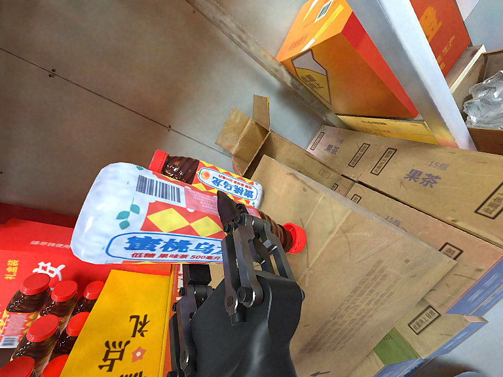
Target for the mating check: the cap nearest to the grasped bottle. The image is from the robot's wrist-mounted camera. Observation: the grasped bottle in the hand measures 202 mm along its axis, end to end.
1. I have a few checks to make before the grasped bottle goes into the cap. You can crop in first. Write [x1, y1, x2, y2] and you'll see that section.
[200, 180, 330, 310]
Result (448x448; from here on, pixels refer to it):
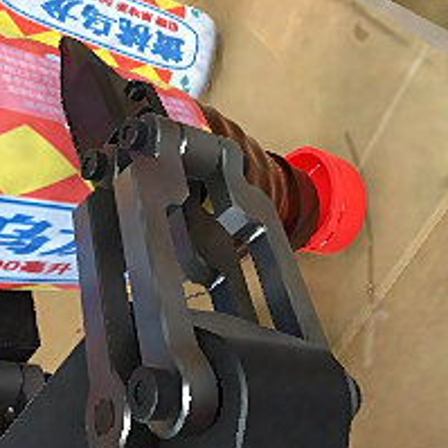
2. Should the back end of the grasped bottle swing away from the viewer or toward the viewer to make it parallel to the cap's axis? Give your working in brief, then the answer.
Leading end at [283, 207]
50 mm back along its center line: [190, 191]
If it were straight, that would be at [178, 178]
The difference has a component of 12.8 px toward the viewer
At about 1.52 px/mm, that's 12.8 / 1.52 = 8.4 mm
Its back end leans asin(8.4 / 50) = 10° that way, so its leading end points away from the viewer
Answer: away
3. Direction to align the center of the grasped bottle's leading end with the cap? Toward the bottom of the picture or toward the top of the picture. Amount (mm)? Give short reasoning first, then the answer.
Leading end at [283, 207], cap at [299, 196]
Gap along the axis ≈ 5.4 mm
Pushed straight in, it lands at [294, 210]
Its miss has a component of 15.2 px toward the bottom of the picture
Scale that way ≈ 2.6 px/mm
Offset = 15.2 / 2.6 = 5.8 mm
Answer: up, 5.8 mm
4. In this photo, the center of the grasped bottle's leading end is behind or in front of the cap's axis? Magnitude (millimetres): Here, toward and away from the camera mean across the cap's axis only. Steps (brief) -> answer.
Leading end at [283, 207], cap at [299, 196]
Gap along the axis ≈ 5.4 mm
Pushed straight in, it lands at [294, 210]
Its miss has a component of 2.4 px away from the viewer
Scale that way ≈ 1.75 px/mm
Offset = 2.4 / 1.75 = 1.4 mm
Answer: behind, 1.4 mm
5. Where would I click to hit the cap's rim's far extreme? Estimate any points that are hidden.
[272, 189]
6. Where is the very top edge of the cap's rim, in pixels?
[309, 153]
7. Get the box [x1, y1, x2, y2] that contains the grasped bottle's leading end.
[251, 164, 319, 253]
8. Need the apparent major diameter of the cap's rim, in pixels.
89 px
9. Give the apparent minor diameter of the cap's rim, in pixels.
60 px
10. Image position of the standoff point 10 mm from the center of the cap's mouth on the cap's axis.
[280, 190]
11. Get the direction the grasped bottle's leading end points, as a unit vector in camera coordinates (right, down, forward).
[0.74, 0.29, 0.60]
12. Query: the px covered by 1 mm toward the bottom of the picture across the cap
2.6
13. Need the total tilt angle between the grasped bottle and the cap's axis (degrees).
10°
